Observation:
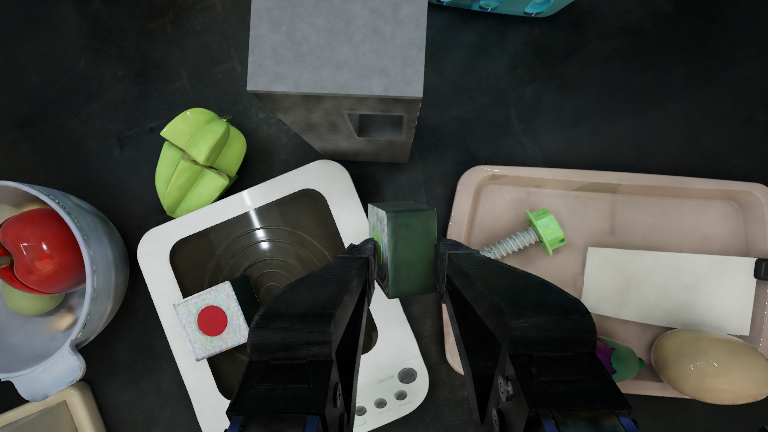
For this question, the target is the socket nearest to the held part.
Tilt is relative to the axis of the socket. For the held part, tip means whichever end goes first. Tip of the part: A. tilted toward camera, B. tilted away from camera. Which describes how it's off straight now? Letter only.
A
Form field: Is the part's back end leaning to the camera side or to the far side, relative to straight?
The back end leans 8.6° to the far side.
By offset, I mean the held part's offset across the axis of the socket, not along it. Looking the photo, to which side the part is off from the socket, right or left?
Right
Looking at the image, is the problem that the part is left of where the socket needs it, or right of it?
It's right of it.
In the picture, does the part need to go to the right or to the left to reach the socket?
It needs to go to the left.
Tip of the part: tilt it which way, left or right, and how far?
4.7° to the right
